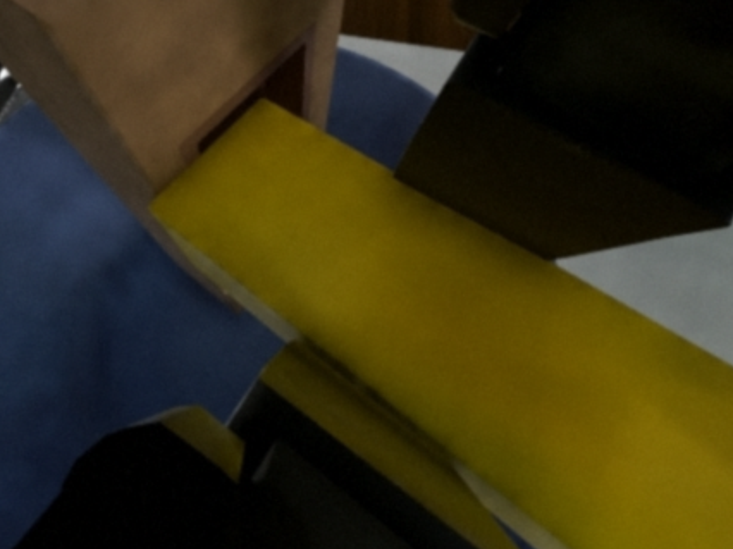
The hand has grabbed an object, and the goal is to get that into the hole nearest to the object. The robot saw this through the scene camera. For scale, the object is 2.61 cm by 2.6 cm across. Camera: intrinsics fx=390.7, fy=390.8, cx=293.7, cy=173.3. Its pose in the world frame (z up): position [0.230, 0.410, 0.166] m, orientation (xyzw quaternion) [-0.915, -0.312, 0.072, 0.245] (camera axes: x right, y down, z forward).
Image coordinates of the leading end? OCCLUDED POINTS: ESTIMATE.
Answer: [224, 186]

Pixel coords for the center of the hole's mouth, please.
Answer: [260, 136]

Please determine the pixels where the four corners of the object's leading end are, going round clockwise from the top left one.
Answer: [144, 205], [261, 94], [274, 174], [192, 264]

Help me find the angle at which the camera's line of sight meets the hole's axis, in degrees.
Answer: 66

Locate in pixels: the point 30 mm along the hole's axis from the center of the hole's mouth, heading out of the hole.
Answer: [393, 224]

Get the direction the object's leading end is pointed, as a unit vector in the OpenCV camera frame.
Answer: [-0.79, -0.50, 0.34]

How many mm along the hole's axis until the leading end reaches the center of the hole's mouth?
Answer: 1.5 mm

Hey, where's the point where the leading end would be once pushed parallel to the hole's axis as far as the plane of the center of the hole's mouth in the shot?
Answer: [218, 182]

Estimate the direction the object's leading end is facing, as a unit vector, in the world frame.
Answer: [-1.00, 0.00, -0.07]

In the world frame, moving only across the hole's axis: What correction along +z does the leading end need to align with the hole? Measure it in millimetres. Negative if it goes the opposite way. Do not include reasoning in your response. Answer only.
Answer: 0.9

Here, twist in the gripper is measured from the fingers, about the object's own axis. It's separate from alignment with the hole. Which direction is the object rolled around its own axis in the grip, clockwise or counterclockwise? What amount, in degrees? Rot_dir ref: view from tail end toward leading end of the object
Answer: 12 degrees clockwise

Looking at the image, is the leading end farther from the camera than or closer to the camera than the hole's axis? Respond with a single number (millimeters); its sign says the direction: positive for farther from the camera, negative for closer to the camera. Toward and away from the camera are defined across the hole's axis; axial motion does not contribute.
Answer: -3.9

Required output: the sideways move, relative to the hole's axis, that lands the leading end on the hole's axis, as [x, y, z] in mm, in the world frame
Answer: [0.0, 12.4, 0.9]

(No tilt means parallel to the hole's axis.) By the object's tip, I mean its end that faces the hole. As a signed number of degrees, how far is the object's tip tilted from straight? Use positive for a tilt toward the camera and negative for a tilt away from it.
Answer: -4°

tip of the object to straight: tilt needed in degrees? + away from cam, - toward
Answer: -4°

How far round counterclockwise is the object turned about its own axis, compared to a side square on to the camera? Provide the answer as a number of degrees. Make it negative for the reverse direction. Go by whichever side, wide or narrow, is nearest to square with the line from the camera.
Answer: -17

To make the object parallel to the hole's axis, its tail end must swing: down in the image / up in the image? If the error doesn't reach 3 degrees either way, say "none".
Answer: none

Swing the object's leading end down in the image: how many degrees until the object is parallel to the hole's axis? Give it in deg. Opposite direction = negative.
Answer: -1

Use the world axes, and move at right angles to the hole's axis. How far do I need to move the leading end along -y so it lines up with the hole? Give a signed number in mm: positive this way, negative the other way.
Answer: -12.4
